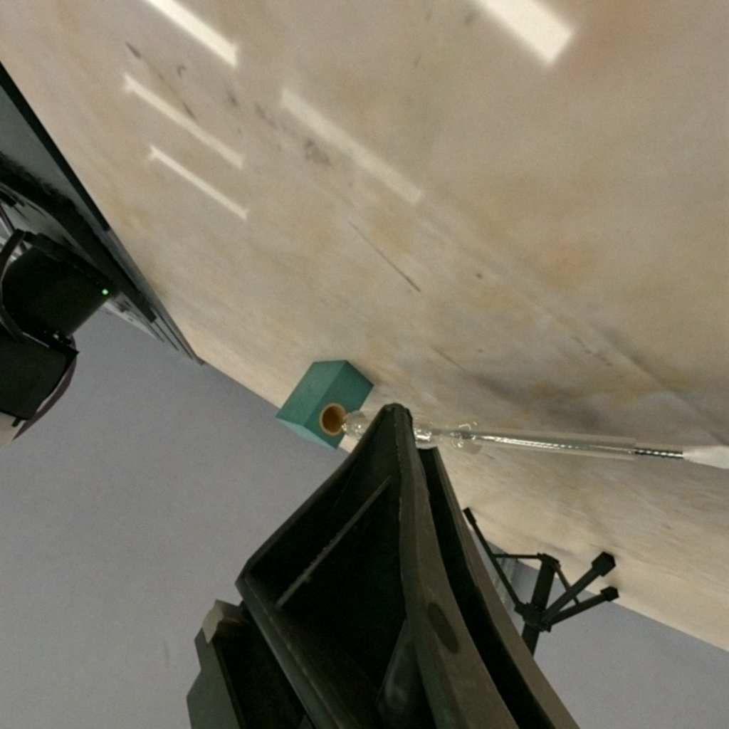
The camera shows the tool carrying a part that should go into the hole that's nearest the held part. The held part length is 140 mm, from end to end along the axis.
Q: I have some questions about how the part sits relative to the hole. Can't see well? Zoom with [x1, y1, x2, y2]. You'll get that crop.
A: [280, 370, 390, 480]
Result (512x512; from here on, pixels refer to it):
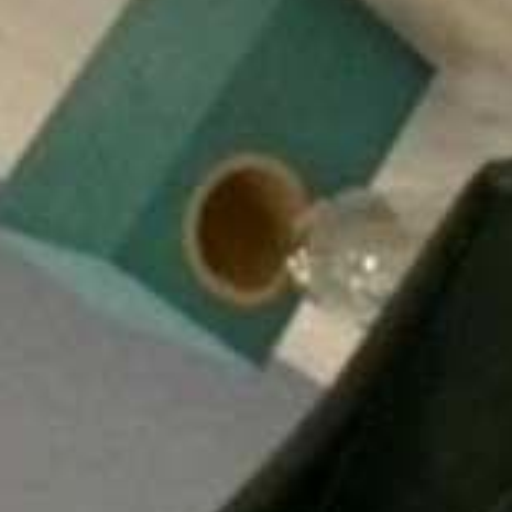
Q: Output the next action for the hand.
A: Swing the part's rear end 4.6° toward the bottom of the picture, pivoting on its leading end. Shift the part 6.4 mm away from the viewer. Then guide it straight in.
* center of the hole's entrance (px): (248, 230)
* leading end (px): (328, 252)
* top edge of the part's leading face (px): (338, 197)
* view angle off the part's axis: 35.1°
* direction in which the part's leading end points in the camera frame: [-0.61, 0.10, 0.79]
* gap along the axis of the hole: 28.9 mm
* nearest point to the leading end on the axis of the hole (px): (373, 259)
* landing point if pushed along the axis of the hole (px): (207, 223)
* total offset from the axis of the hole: 6.4 mm
